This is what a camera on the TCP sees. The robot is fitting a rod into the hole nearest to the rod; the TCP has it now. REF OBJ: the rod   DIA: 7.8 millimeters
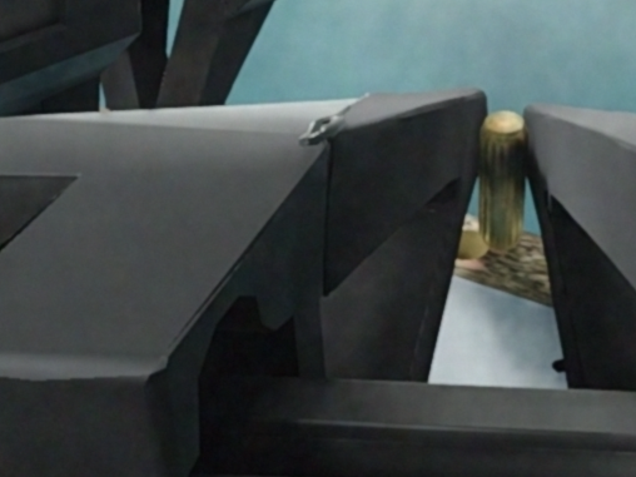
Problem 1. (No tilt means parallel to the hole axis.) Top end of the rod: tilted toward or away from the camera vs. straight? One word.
toward
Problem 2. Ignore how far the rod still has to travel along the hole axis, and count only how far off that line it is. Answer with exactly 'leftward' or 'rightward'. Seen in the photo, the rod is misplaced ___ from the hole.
rightward
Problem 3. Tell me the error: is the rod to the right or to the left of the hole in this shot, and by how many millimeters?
To the right, 6.0 millimeters
